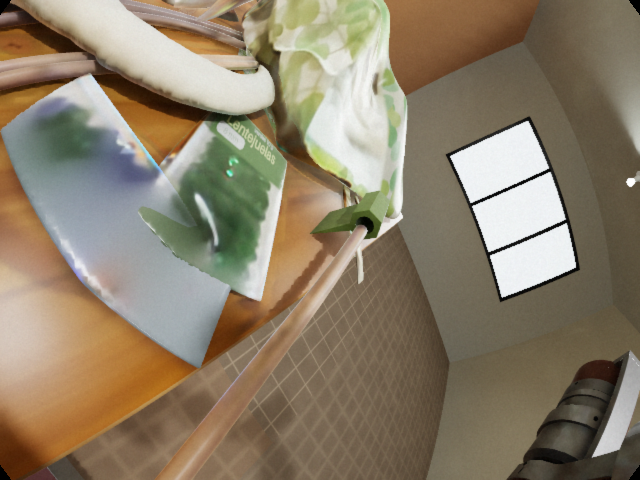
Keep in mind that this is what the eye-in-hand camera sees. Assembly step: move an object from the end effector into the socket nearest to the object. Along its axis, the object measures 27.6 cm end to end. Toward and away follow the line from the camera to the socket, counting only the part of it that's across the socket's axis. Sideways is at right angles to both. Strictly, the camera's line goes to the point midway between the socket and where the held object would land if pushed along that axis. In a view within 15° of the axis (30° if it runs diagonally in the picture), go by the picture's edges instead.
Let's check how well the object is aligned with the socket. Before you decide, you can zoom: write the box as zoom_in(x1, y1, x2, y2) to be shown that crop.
zoom_in(320, 200, 420, 300)
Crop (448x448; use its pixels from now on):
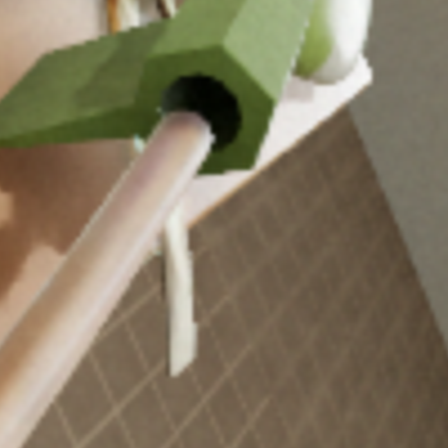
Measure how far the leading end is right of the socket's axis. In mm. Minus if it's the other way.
0
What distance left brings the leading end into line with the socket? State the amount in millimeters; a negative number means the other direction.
0
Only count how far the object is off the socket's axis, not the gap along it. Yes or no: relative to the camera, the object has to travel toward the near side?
Yes
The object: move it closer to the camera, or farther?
Closer
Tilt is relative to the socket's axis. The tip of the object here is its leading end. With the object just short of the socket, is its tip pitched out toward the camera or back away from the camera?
Out toward the camera
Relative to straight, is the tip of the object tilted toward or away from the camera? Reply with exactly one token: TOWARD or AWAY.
TOWARD
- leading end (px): [186, 134]
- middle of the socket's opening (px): [200, 114]
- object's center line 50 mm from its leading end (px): [73, 301]
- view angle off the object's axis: 31°
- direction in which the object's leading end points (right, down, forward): [0.41, -0.46, 0.79]
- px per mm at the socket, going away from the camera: 5.5
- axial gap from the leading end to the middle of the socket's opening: 4 mm
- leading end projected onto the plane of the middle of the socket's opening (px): [191, 123]
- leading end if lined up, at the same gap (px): [194, 124]
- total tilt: 5°
